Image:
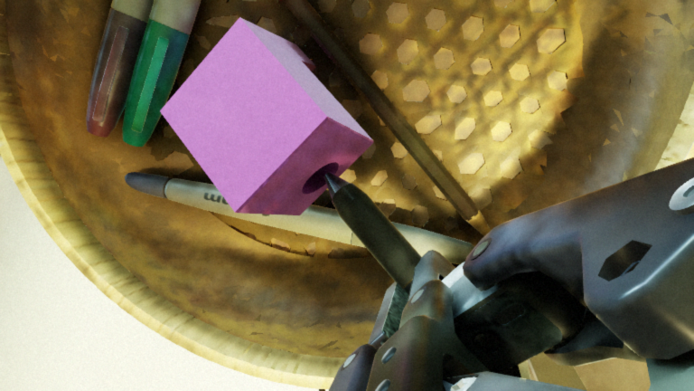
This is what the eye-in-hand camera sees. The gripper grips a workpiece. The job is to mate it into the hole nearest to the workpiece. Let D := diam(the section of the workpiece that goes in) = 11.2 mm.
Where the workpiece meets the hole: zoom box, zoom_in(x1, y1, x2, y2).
zoom_in(270, 130, 410, 270)
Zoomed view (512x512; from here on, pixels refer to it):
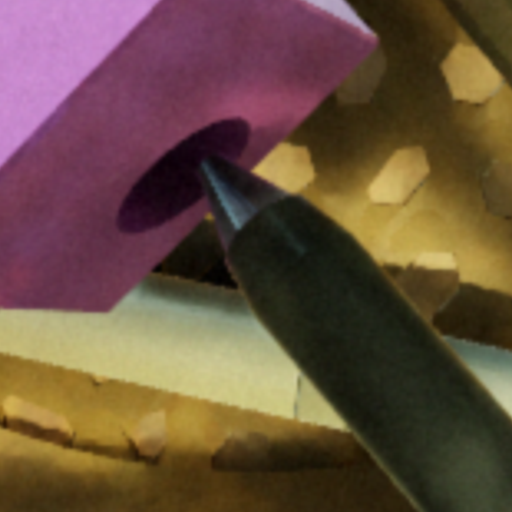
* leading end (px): (206, 161)
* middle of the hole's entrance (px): (184, 176)
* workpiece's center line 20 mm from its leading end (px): (347, 328)
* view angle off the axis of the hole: 70 degrees
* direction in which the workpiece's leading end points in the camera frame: [-0.62, -0.73, 0.29]
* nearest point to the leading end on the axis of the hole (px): (186, 179)
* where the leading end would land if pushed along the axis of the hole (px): (204, 158)
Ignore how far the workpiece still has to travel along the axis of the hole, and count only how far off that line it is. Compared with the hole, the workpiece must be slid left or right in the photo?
Left
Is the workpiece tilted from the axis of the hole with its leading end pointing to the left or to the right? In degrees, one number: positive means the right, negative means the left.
0
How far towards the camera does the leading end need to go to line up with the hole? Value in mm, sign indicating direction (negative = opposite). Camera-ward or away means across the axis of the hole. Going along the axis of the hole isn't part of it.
-0.2
